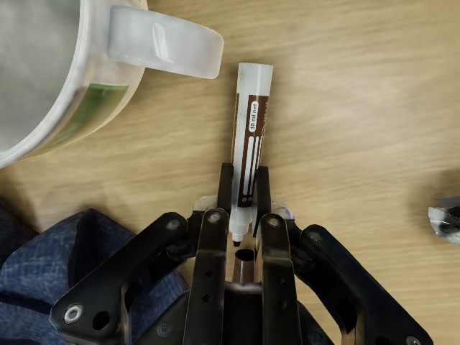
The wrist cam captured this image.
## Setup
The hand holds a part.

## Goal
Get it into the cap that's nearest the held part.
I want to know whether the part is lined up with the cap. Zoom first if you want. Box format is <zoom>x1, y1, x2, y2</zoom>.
<zoom>190, 170, 290, 270</zoom>
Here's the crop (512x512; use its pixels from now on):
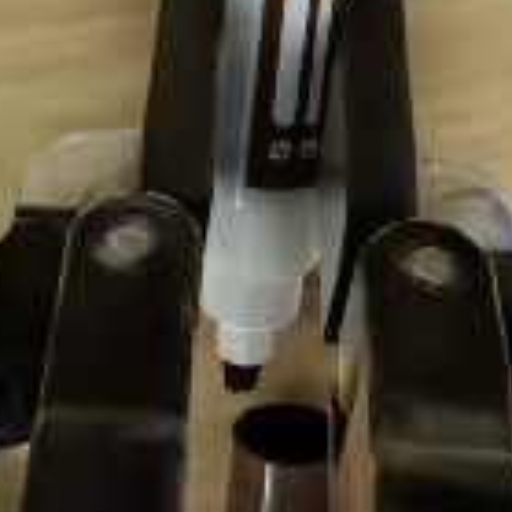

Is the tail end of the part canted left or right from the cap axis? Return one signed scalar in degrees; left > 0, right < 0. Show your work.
Leading end at (241, 395)
50 mm back along its center line: (281, 26)
If it were straight, that would be at (257, 19)
The difference has a component of 24.5 px right
At about 8.5 px/mm, that's 24.5 / 8.5 = 2.9 mm
Its tail end leans asin(2.9 / 50) = 3° that way, so its leading end points left
Final answer: -3
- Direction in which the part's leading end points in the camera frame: [-0.09, 0.95, 0.31]
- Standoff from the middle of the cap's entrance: 4.8 mm
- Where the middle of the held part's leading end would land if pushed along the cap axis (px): (240, 428)
